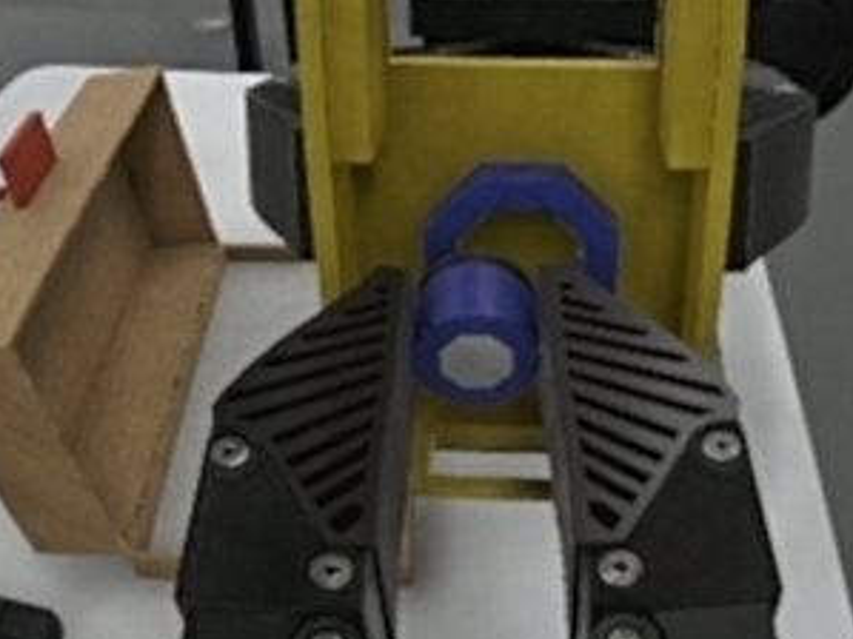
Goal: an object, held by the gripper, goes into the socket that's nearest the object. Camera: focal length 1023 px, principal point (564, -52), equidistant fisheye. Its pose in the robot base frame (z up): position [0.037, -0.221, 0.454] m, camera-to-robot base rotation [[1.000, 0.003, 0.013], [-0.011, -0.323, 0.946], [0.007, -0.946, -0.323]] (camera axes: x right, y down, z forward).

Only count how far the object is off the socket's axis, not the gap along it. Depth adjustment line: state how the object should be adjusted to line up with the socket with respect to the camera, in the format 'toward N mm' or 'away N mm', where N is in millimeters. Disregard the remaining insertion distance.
toward 5 mm
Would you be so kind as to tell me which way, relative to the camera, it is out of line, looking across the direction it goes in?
Away from the camera
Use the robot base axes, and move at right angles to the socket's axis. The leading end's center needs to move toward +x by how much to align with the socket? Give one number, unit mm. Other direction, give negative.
8
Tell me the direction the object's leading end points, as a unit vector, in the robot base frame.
[-0.07, 1.00, 0.01]
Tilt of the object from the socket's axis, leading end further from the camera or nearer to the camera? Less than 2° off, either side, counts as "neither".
nearer
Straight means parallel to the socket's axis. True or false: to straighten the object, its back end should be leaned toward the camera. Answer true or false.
true
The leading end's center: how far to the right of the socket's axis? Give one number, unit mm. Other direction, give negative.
-8
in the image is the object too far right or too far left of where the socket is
too far left
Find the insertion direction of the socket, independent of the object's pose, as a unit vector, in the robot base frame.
[0.00, 1.00, -0.09]
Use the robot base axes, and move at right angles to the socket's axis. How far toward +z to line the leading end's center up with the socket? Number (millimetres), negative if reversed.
4
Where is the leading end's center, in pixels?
(475, 291)
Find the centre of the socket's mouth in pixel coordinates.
(519, 267)
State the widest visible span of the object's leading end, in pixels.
114
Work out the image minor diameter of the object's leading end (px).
87
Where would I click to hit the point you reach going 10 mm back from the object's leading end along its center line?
(475, 326)
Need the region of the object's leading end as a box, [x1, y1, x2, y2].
[418, 246, 531, 334]
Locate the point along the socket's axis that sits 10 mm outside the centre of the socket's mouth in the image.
(518, 297)
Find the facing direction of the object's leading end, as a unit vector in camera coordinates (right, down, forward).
[-0.08, -0.33, 0.94]
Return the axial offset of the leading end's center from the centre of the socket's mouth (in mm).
2
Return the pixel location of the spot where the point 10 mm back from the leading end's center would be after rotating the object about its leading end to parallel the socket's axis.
(471, 322)
